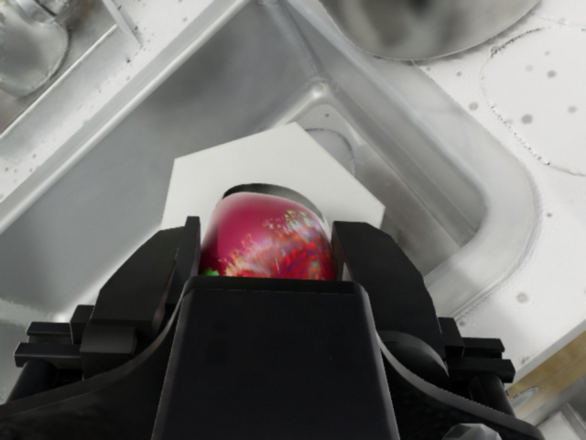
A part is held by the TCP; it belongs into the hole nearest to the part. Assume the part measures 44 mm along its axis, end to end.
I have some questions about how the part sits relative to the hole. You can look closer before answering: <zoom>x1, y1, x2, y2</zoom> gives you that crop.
<zoom>150, 110, 410, 370</zoom>
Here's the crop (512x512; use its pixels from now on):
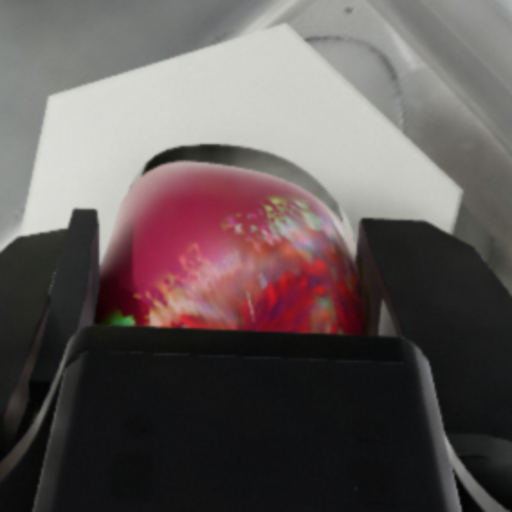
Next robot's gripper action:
It's lined up and straight, so slide it straight in.
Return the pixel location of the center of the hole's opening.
[231, 262]
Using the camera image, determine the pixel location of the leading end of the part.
[228, 286]
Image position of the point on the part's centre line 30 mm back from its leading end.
[228, 326]
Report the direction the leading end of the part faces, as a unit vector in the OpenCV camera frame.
[-0.04, -0.11, 0.99]
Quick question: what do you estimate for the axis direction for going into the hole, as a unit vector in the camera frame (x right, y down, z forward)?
[-0.03, -0.13, 0.99]
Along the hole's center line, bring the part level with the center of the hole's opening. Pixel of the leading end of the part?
[230, 261]
